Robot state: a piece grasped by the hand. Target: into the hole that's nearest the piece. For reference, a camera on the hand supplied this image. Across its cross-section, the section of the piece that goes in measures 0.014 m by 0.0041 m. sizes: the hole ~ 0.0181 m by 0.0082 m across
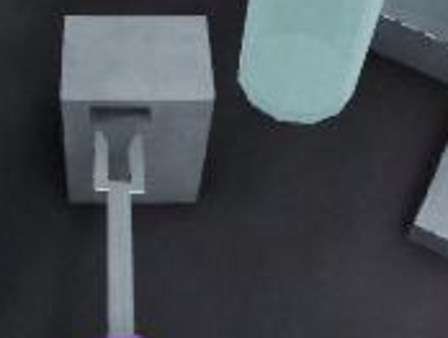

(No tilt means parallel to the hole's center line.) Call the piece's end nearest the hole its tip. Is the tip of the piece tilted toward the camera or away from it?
away
